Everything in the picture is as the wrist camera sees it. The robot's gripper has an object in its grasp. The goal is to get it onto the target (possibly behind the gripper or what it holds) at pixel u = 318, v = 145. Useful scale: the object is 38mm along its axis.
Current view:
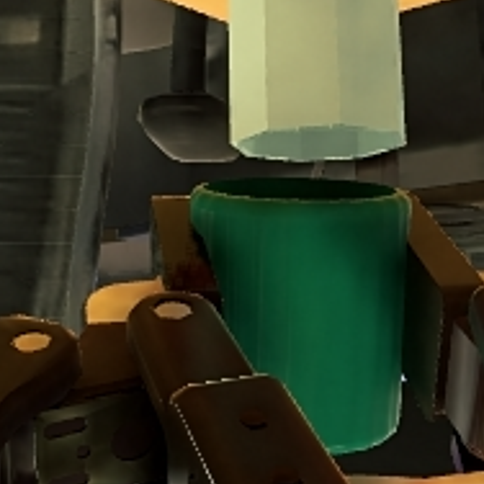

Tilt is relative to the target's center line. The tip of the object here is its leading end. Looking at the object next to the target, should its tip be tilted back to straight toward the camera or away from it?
Its tip should be tilted back away from the camera.
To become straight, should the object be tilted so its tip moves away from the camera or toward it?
It should be tilted so its tip moves away from the camera.
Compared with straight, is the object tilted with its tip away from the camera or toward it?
It's tilted with its tip toward the camera.
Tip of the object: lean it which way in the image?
Left
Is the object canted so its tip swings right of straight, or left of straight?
Right
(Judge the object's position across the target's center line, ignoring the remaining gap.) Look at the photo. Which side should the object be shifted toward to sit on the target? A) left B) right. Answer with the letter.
B
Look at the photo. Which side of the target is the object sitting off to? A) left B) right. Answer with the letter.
A
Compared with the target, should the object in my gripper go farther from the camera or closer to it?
It should go farther from the camera.
